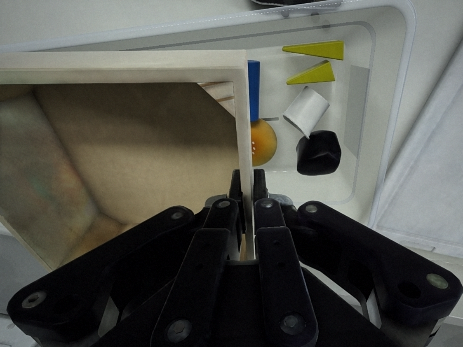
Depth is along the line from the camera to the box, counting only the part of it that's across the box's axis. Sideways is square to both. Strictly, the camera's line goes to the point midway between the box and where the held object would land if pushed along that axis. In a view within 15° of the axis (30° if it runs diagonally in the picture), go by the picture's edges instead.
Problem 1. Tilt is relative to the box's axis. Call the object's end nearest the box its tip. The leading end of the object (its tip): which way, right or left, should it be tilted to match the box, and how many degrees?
Right, 8°
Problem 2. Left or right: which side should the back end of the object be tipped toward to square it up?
Left
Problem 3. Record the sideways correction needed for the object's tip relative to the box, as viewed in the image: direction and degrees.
Right, 8°
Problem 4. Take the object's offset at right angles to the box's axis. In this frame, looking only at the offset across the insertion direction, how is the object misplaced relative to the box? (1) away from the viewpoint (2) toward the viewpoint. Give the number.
2
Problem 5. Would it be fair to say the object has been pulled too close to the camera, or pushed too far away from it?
pulled
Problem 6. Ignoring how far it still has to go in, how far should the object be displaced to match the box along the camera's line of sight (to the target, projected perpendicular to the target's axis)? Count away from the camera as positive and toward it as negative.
+6.3 mm
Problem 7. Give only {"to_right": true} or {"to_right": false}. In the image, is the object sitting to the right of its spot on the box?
{"to_right": false}
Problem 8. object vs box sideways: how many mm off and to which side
23.1 mm, left
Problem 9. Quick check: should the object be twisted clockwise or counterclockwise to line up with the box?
counterclockwise
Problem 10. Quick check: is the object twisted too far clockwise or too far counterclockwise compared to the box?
clockwise
